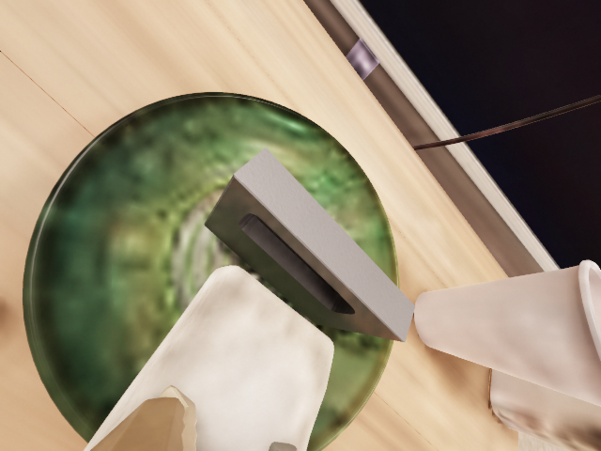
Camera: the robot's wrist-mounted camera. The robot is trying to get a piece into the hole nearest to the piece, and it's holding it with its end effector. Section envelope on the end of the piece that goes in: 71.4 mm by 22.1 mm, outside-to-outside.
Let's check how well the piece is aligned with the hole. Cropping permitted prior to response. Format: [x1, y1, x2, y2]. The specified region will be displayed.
[100, 141, 410, 451]
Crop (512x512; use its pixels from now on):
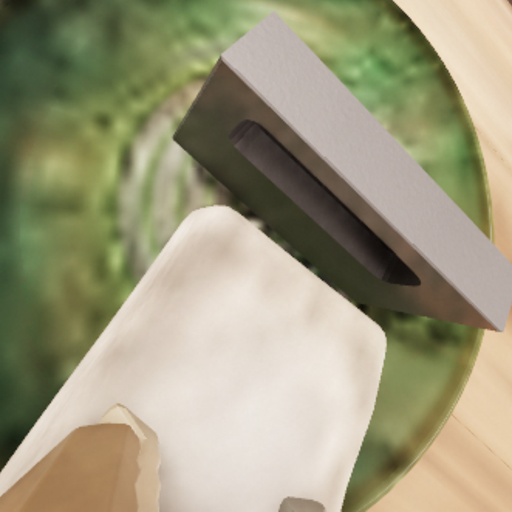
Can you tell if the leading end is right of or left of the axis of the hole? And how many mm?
right, 3.9 mm
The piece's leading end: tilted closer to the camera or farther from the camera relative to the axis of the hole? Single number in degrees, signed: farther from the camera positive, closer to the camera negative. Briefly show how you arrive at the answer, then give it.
If it were straight, the piece would be seen about 77° from end-on
It's seen about 75° from end-on
Its tail end leans 77 - 75 = 2° closer to the camera, so its leading end points farther from the camera
So: 2
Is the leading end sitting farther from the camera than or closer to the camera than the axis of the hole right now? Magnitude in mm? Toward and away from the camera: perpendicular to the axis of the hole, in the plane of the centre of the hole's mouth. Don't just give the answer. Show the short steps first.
Leading end at (302, 272), hole at (326, 211)
Gap along the axis ≈ 17.3 mm
Pushed straight in, it lands at (333, 224)
Its miss has a component of 6.5 px farther from the camera
Scale that way ≈ 1.21 px/mm
Offset = 6.5 / 1.21 = 5.4 mm
So: farther, 5.4 mm
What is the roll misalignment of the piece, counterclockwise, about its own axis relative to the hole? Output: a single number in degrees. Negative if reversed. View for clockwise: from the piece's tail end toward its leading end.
-8
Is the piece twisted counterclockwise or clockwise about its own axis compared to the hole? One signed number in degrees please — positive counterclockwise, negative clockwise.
-8
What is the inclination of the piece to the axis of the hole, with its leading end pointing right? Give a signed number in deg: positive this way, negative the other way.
-6
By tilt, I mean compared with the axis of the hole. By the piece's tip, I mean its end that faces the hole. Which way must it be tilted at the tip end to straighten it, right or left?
right
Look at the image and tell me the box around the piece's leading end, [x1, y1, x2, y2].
[208, 201, 383, 328]
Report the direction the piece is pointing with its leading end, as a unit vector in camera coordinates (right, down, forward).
[0.41, -0.72, 0.56]
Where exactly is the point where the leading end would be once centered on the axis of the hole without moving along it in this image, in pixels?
(293, 260)
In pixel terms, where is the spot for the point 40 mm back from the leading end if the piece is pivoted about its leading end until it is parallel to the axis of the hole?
(207, 421)
